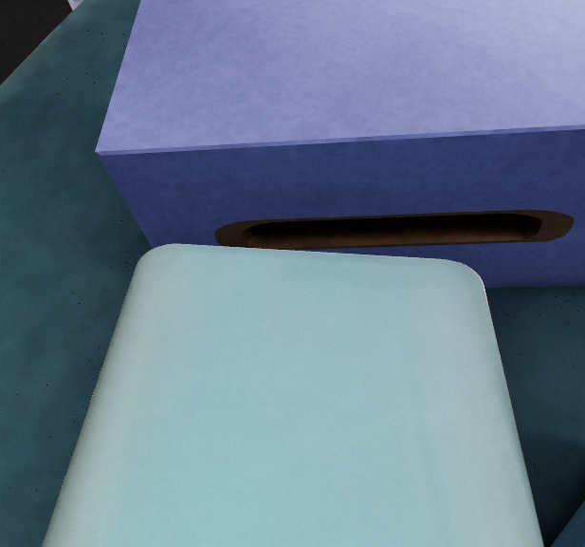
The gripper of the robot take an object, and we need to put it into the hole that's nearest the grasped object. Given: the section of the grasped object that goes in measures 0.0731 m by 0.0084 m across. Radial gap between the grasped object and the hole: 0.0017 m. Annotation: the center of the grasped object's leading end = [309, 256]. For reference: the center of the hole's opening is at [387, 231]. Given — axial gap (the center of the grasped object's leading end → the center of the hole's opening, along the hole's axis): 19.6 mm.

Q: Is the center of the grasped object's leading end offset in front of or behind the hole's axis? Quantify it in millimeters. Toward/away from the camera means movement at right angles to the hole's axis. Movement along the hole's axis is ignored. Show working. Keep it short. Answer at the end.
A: Leading end at [309, 256], hole at [387, 231]
Gap along the axis ≈ 19.6 mm
Pushed straight in, it lands at [312, 186]
Its miss has a component of 46.1 px toward the viewer
Scale that way ≈ 2.5 px/mm
Offset = 46.1 / 2.5 = 18.4 mm
Answer: 18.4 mm in front
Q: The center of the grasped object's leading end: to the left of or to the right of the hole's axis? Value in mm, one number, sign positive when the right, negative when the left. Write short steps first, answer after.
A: Leading end at [309, 256], hole at [387, 231]
Gap along the axis ≈ 19.6 mm
Pushed straight in, it lands at [312, 186]
Its miss has a component of 74.9 px to the left
Scale that way ≈ 4.07 px/mm
Offset = 74.9 / 4.07 = 18.4 mm
Answer: -18.4
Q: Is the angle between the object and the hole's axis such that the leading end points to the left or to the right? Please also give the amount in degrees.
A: 1° left
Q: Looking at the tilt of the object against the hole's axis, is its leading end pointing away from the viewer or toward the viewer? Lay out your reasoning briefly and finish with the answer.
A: If it were straight, the object would be seen about 57° from end-on
It's seen about 45° from end-on
Its back end leans 57 - 45 = 12° toward the viewer, so its leading end points away from the viewer
Answer: away
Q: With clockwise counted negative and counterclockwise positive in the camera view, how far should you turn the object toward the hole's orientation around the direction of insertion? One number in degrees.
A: +9°
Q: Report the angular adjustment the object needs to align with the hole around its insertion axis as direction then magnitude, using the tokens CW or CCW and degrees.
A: CCW 9
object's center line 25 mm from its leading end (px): [306, 350]
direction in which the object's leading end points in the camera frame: [0.03, -0.73, 0.69]
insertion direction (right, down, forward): [0.04, -0.85, 0.52]
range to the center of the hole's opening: 15.2 cm
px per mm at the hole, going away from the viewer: 2.3
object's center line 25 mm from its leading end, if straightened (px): [305, 364]
